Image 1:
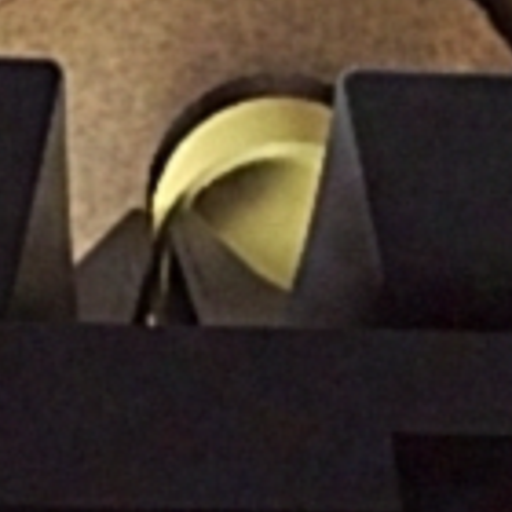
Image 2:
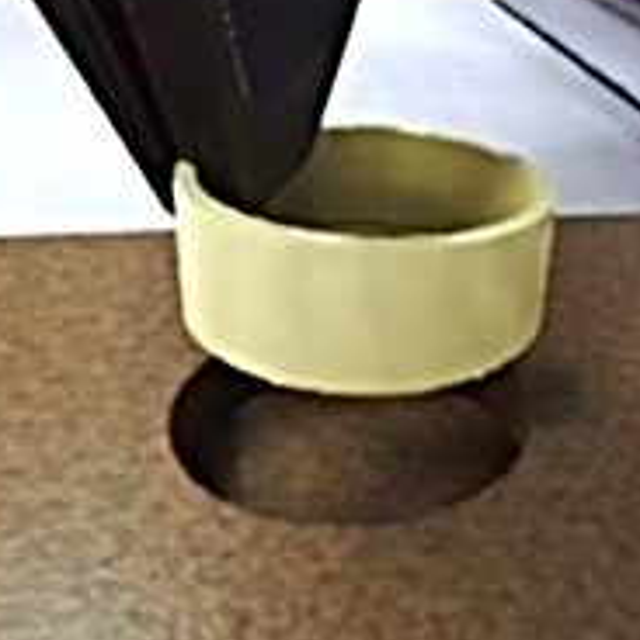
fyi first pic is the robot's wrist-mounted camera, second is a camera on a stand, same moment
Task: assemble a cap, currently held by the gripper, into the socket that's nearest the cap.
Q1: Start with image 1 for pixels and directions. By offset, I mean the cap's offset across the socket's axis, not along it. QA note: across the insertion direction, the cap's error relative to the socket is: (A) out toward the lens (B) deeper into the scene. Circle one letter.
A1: A
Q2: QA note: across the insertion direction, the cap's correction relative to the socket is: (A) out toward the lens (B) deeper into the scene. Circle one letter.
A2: B
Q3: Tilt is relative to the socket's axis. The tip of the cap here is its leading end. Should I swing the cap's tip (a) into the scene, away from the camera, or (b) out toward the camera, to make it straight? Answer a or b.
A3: b
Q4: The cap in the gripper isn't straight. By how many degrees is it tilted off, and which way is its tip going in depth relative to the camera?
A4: 2°, tip away from the camera
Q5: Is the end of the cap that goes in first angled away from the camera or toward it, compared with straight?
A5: away
